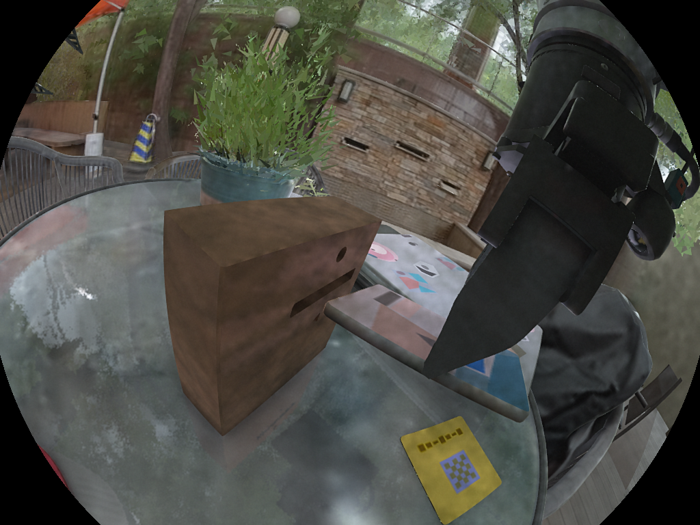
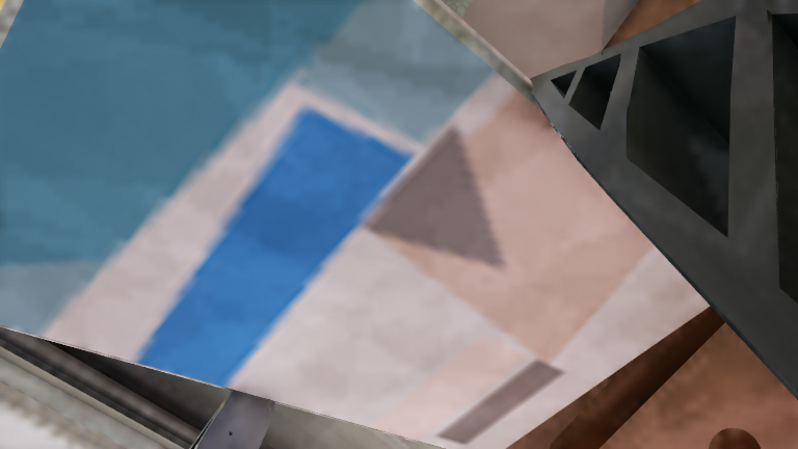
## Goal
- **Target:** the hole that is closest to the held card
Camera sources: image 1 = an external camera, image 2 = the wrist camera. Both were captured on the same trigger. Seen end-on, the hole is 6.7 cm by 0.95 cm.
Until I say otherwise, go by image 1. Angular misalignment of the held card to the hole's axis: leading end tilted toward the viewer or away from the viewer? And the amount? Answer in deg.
9° away
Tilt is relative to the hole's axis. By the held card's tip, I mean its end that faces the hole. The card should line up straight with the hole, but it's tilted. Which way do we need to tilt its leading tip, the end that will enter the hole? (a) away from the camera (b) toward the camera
b
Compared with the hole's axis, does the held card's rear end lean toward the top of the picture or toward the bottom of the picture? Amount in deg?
3° up
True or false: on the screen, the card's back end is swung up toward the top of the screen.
True
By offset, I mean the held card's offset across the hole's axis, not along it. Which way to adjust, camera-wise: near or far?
Near.
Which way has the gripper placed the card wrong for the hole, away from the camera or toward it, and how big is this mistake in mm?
Away from the camera, 4 mm.
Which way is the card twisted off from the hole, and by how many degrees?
Clockwise, 8°
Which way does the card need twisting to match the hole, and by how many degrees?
Counterclockwise, 8°
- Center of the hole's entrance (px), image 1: (327, 289)
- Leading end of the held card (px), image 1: (353, 295)
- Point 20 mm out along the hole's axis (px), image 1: (356, 307)
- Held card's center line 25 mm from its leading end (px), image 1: (390, 316)
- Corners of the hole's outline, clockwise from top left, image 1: (293, 304), (355, 267), (351, 278), (289, 318)
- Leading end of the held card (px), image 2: (597, 369)
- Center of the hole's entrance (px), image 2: (656, 361)
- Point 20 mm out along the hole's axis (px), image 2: (590, 331)
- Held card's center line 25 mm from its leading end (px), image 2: (519, 330)
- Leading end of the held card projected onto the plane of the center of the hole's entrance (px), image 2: (643, 388)
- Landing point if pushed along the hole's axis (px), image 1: (334, 282)
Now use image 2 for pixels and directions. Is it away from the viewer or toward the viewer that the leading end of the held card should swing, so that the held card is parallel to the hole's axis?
Toward
